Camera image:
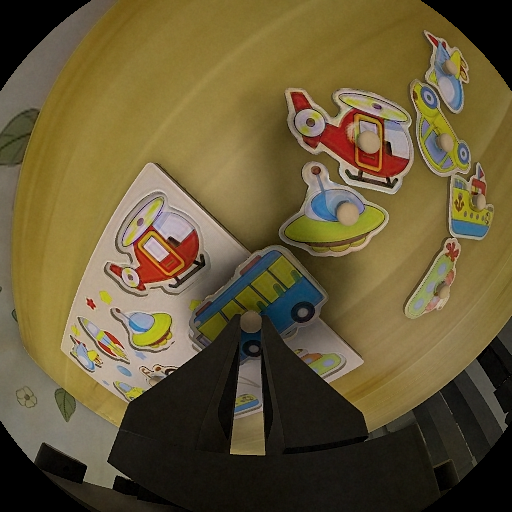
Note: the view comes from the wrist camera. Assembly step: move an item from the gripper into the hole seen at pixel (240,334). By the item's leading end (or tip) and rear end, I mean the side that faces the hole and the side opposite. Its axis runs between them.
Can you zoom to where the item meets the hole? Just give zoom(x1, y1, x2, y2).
zoom(100, 140, 380, 420)
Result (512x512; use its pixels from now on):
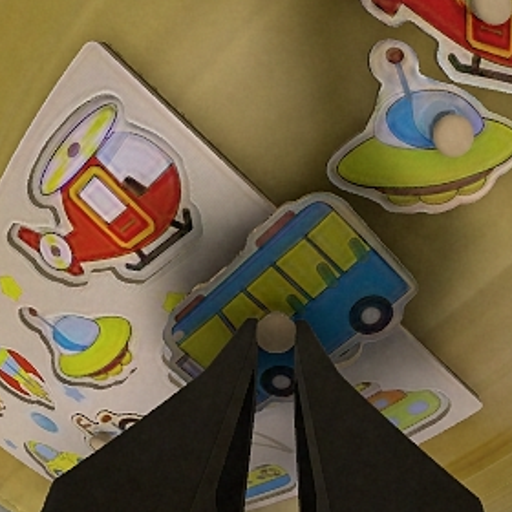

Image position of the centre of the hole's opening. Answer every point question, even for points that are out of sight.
(256, 355)

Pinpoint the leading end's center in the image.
(278, 320)

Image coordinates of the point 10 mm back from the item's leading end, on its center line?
(277, 338)

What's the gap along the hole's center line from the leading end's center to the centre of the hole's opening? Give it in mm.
10.2 mm

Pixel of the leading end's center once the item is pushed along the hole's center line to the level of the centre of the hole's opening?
(280, 301)

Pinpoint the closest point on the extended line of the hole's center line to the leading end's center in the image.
(253, 375)

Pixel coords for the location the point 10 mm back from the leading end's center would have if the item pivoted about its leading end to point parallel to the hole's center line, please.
(277, 342)

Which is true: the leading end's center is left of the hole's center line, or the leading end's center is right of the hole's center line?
right

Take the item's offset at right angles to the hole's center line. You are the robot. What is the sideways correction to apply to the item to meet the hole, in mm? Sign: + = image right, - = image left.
-6.2 mm

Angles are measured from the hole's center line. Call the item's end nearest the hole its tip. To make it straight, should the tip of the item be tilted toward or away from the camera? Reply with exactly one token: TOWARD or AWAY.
TOWARD

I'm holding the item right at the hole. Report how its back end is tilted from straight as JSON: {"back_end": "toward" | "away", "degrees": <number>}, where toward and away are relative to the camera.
{"back_end": "toward", "degrees": 8.7}

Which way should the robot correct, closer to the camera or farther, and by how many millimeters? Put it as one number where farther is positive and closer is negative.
+26.0 mm

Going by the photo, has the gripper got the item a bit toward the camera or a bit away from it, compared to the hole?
A bit toward the camera, 26.0 mm.
